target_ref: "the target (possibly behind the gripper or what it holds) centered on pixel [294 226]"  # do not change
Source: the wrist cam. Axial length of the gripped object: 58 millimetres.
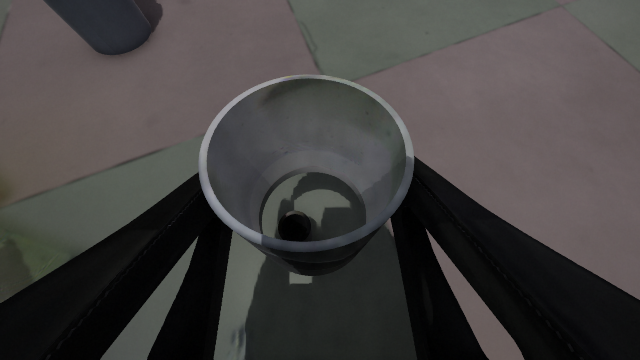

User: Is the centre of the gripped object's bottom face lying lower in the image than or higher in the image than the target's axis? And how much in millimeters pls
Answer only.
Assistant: 2.6 mm higher
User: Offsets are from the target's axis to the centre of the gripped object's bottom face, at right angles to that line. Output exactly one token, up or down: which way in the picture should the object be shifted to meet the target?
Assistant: down
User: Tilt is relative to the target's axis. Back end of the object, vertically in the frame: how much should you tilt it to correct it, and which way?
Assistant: 6°, down
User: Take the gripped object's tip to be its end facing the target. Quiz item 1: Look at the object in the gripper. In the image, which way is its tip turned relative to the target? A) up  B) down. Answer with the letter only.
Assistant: B
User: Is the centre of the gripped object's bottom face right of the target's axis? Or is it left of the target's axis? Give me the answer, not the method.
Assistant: right
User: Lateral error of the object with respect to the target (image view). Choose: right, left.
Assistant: Right
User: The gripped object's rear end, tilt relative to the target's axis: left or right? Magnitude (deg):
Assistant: 0°
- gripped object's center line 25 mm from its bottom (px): [311, 195]
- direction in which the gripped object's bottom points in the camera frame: [0.00, 0.47, 0.88]
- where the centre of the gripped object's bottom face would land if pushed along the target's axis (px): [313, 221]
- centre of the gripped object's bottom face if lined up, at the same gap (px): [291, 221]
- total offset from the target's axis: 10.8 mm
